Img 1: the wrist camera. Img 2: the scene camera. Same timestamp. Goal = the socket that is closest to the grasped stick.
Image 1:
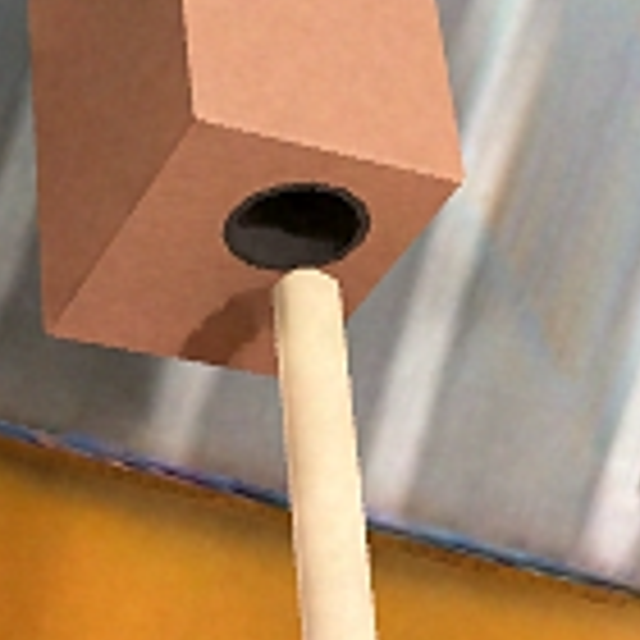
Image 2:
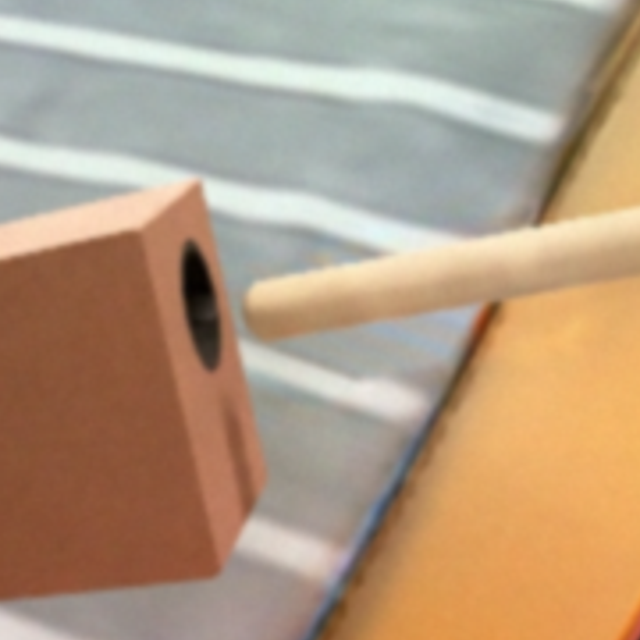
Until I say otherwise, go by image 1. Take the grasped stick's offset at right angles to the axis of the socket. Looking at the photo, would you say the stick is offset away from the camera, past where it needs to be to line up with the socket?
Yes

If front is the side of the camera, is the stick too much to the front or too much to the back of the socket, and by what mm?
Too much to the back, 2 mm.

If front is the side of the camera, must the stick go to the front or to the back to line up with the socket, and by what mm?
To the front, 2 mm.
